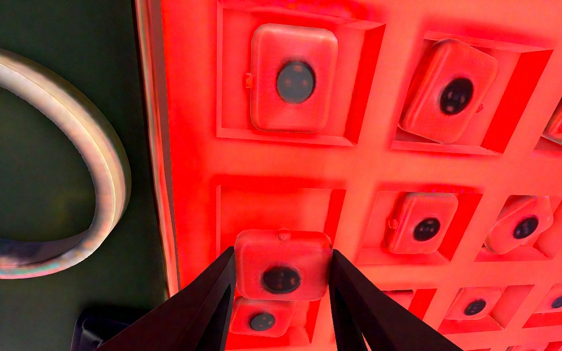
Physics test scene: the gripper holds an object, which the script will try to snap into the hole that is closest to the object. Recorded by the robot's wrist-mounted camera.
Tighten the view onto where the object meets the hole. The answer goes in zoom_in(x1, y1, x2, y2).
zoom_in(180, 121, 410, 351)
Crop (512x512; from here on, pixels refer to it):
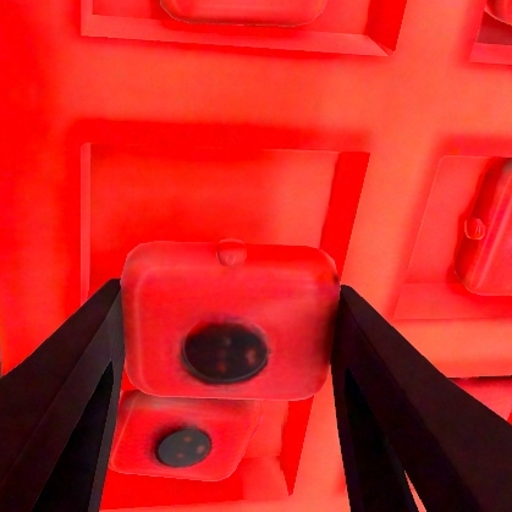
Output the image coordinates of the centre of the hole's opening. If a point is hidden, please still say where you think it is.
(220,241)
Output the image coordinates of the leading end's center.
(228,308)
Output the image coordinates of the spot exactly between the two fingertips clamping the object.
(229,306)
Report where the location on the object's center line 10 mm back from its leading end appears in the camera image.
(228,347)
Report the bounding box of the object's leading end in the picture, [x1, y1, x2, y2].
[123, 235, 339, 373]
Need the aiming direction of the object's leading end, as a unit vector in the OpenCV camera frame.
[0.02, -0.41, 0.91]
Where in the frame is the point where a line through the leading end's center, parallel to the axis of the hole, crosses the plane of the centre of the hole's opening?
(219,260)
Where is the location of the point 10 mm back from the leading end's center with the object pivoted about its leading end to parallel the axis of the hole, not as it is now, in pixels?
(236,347)
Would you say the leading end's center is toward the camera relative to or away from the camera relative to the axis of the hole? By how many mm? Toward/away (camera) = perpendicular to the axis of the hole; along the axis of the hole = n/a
5 mm away
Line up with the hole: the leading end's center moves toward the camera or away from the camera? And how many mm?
5 mm toward
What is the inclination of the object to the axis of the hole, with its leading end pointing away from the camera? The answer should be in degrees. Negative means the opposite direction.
2
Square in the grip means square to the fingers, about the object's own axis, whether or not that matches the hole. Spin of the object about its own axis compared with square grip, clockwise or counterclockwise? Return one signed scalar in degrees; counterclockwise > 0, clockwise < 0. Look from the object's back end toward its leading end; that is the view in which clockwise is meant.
0
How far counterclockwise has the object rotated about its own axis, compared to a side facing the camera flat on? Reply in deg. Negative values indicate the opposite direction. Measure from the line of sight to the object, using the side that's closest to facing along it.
-1
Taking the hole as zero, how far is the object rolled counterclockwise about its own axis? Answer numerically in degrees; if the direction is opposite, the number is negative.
5
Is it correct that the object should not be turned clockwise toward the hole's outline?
No
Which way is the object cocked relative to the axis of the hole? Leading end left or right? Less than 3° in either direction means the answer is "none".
Right
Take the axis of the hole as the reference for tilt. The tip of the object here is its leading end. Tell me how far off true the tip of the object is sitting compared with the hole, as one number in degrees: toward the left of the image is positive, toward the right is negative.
-9°
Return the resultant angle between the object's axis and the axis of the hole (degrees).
9
